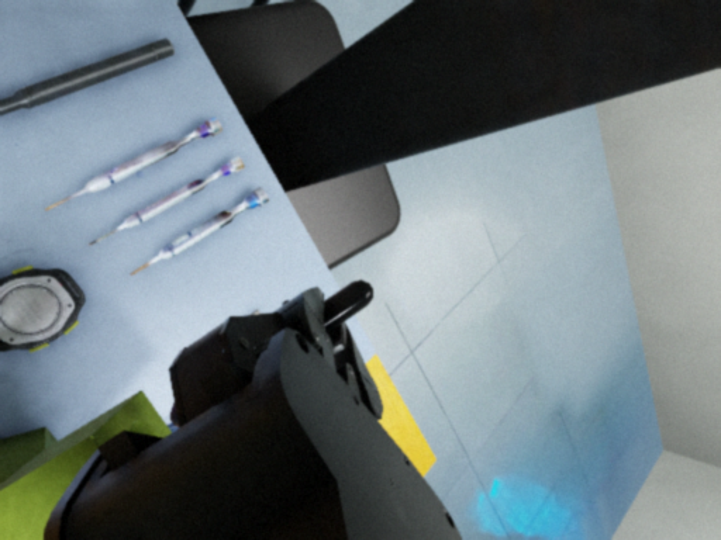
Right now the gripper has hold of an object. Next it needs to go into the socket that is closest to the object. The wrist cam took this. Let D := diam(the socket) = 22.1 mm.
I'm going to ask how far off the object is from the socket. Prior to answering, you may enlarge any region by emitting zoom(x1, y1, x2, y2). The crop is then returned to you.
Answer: zoom(90, 360, 240, 510)
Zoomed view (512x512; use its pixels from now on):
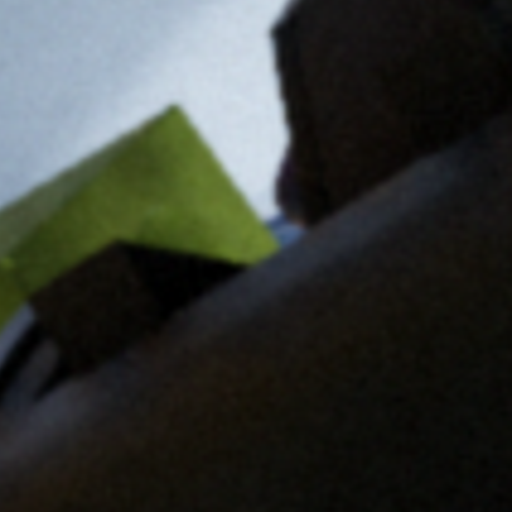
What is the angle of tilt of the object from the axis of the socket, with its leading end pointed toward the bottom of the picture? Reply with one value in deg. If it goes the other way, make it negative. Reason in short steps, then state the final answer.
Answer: Leading end at (295, 201)
10 mm back along its center line: (357, 159)
If it were straight, that would be at (361, 161)
The difference has a component of 3.6 px toward the top of the picture
At about 7.62 px/mm, that's 3.6 / 7.62 = 0.5 mm
Its tail end leans asin(0.5 / 10) = 3° that way, so its leading end points toward the bottom of the picture
Answer: +3
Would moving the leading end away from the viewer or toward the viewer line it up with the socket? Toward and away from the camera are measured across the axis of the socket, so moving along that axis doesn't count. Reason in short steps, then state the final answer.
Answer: Leading end at (295, 201), socket at (194, 281)
Gap along the axis ≈ 18.0 mm
Pushed straight in, it lands at (174, 275)
Its miss has a component of 14.0 px toward the viewer
Scale that way ≈ 4.49 px/mm
Offset = 14.0 / 4.49 = 3.1 mm
Answer: away
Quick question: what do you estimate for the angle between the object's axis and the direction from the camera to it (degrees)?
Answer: 60 degrees
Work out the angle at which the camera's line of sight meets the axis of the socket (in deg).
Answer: 60 degrees
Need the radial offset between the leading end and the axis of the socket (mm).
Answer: 3.7 mm
